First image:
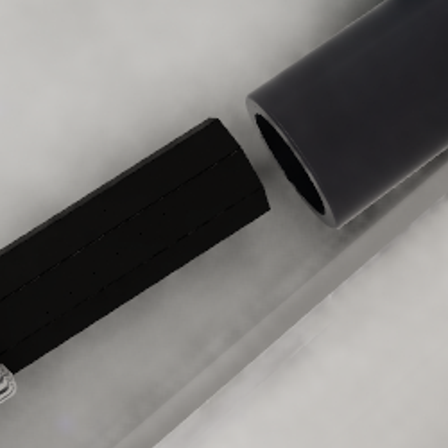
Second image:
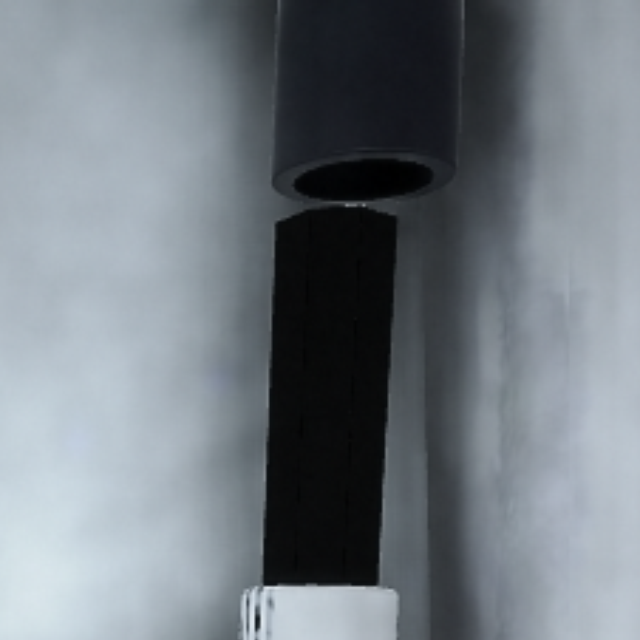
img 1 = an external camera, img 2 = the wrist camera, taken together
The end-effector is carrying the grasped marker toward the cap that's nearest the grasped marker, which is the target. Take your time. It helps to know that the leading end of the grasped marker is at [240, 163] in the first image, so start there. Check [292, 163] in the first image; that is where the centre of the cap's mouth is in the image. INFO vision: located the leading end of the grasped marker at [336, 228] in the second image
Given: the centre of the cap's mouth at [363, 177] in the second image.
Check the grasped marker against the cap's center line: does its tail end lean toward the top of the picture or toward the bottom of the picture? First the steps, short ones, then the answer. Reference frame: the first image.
Leading end at [240, 163]
30 mm back along its center line: [35, 293]
If it were straight, that would be at [43, 303]
The difference has a component of 12.4 px toward the top of the picture
At about 8.24 px/mm, that's 12.4 / 8.24 = 1.5 mm
Its tail end leans asin(1.5 / 30) = 3° that way, so its leading end points toward the bottom of the picture
Answer: up
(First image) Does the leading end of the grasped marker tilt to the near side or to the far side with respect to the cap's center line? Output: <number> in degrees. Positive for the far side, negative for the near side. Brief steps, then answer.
If it were straight, the grasped marker would be seen about 83° from end-on
It's seen about 80° from end-on
Its tail end leans 83 - 80 = 3° to the near side, so its leading end points to the far side
Answer: 3
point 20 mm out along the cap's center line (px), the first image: [163, 255]
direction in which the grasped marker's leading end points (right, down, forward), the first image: [0.83, -0.55, 0.07]
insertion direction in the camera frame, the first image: [0.81, -0.58, 0.00]
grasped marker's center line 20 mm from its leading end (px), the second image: [327, 421]
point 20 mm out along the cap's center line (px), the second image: [355, 373]
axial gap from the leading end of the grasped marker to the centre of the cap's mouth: 5.6 mm
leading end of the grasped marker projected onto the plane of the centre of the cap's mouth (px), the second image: [338, 171]
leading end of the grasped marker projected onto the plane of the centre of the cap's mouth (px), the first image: [276, 137]
